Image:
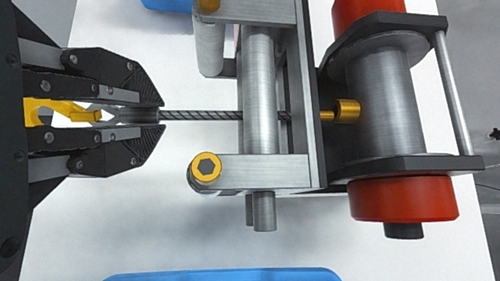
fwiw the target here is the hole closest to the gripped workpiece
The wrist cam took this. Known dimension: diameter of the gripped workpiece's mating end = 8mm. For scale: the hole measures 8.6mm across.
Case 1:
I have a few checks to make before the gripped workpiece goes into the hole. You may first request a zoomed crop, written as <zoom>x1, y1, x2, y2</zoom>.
<zoom>260, 70, 360, 170</zoom>
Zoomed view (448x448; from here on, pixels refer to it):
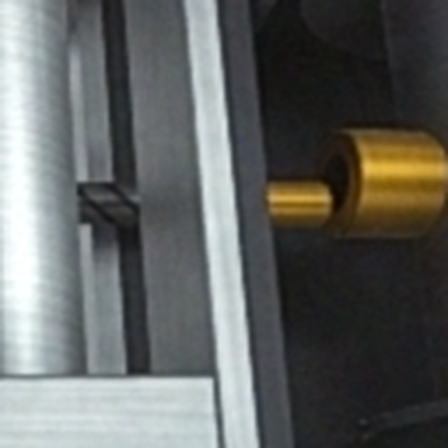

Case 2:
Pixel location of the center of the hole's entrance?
(336, 183)

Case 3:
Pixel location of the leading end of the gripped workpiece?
(323, 204)

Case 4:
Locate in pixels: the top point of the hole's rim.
(338, 158)

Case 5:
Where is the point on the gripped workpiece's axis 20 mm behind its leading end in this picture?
(222, 204)

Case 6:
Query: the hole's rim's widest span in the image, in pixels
50

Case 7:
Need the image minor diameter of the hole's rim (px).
23

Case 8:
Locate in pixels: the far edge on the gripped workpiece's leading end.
(314, 203)

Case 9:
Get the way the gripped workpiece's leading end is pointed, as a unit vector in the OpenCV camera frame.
[0.99, -0.01, 0.15]

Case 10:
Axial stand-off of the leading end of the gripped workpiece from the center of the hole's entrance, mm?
2.3 mm

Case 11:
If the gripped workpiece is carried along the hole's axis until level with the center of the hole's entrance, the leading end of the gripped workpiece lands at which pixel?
(335, 204)

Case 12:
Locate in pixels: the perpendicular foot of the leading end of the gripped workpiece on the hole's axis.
(325, 183)

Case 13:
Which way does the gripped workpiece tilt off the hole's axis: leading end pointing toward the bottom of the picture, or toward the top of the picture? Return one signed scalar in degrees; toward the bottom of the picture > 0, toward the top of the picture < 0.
-1
